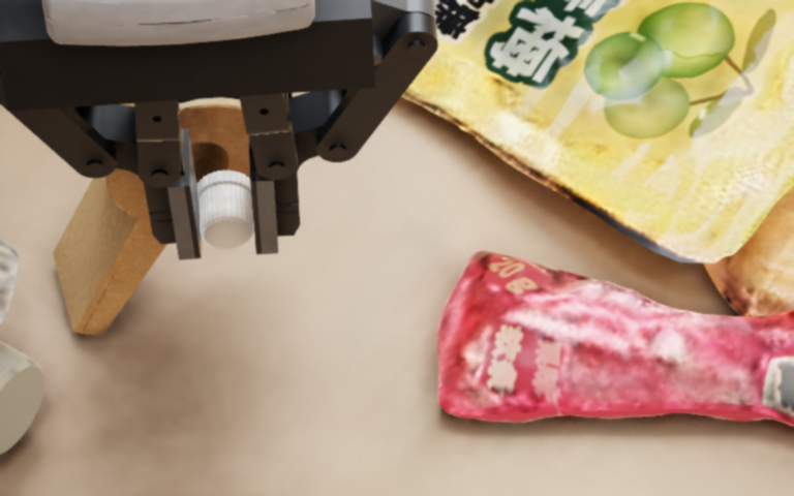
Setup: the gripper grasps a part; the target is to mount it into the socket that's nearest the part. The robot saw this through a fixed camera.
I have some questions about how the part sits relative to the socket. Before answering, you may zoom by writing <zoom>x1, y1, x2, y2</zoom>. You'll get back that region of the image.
<zoom>130, 80, 330, 280</zoom>
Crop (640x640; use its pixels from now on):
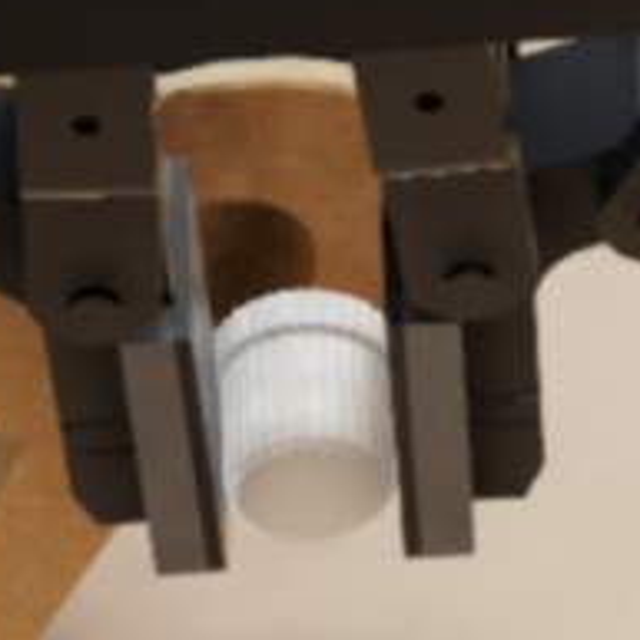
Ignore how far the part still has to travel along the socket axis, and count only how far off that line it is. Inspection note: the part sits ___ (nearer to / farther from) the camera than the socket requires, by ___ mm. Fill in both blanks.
Nearer to, 4 mm
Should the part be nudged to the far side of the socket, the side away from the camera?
Yes
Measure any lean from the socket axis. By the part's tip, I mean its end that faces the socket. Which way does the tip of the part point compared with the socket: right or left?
Right
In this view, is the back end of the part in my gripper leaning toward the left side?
Yes
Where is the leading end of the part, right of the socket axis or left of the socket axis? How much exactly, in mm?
right, 7 mm
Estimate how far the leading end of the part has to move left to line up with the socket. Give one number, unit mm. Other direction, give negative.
7
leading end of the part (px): [303, 344]
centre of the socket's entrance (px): [205, 277]
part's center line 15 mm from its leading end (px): [307, 470]
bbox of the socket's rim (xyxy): [94, 199, 317, 353]
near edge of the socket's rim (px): [183, 207]
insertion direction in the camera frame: [-0.27, -0.76, 0.59]
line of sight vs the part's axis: 52.0°
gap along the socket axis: 15 mm
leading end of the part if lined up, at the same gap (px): [240, 391]
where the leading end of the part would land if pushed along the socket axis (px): [267, 230]
